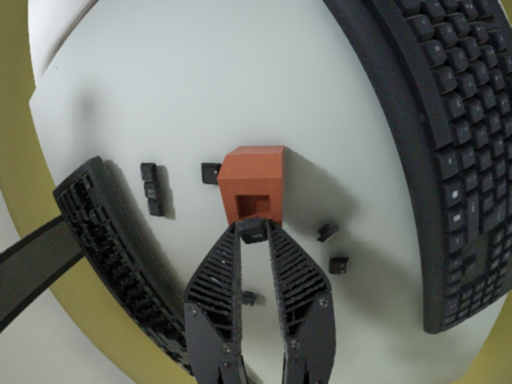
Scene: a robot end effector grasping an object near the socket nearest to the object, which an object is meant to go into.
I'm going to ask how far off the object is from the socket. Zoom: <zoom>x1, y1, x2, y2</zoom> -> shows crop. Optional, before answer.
<zoom>190, 170, 290, 270</zoom>
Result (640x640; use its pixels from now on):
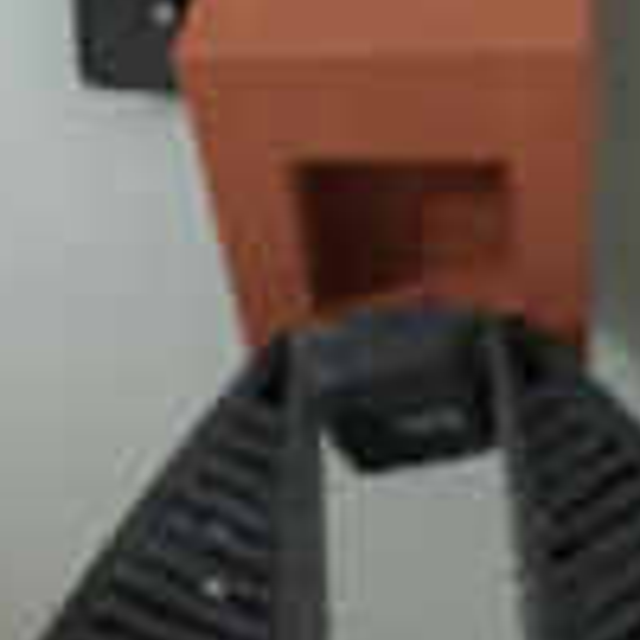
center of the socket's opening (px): (404, 241)
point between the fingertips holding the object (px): (400, 335)
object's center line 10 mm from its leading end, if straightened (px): (391, 420)
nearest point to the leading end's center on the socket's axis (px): (401, 264)

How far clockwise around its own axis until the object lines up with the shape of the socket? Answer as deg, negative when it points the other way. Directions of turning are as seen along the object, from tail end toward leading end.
8

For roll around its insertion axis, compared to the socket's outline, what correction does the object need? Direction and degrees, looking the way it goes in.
Clockwise 8°
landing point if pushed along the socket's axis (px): (405, 317)
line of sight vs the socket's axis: 44°
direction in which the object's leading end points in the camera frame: [-0.05, -0.64, 0.77]
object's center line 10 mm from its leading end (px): (407, 420)

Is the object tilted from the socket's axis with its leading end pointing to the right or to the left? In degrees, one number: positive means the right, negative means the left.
-8

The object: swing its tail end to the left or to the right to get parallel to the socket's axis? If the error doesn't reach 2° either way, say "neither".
left
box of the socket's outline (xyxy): [283, 158, 516, 315]

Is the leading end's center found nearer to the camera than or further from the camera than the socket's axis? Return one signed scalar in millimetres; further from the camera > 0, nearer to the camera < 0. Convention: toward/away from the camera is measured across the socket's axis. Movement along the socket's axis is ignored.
10.3

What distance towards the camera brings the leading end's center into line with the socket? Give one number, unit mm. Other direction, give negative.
10.3
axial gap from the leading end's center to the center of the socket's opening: 3.1 mm
